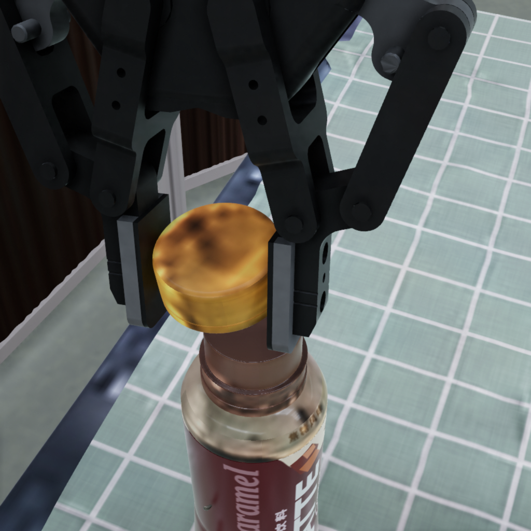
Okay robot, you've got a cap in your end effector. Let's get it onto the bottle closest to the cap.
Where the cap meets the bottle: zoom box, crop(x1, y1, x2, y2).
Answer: crop(90, 230, 340, 480)
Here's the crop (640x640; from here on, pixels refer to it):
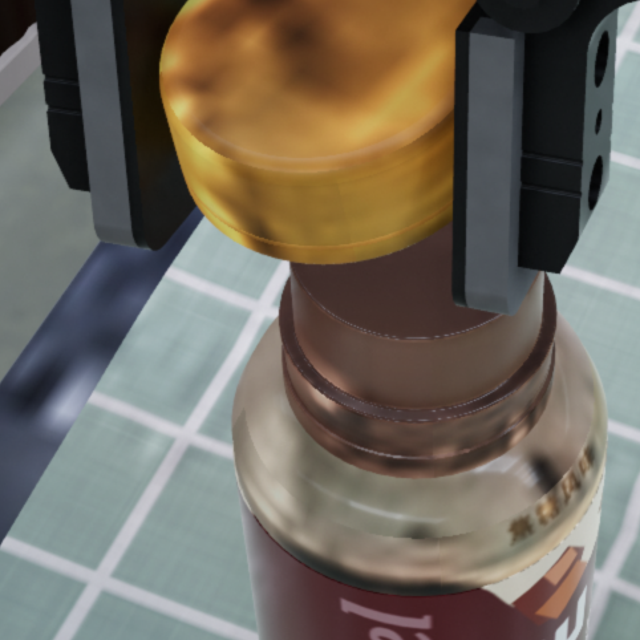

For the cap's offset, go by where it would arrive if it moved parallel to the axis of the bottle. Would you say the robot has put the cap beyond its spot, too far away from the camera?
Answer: No

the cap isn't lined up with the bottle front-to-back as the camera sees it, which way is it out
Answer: forward, toward the camera

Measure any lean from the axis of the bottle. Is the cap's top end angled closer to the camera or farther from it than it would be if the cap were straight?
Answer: It's angled closer to the camera.

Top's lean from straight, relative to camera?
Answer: 4° toward the camera.

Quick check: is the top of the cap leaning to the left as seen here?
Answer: Yes.

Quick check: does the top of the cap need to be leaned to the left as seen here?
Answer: No.
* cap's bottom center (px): (343, 133)
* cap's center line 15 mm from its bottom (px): (324, 50)
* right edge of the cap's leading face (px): (506, 116)
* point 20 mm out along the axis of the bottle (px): (417, 134)
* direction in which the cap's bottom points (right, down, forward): [0.11, 0.65, 0.75]
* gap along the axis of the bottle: 29.5 mm
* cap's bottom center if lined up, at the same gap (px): (417, 80)
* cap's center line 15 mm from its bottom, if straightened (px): (340, 43)
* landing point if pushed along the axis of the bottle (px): (348, 290)
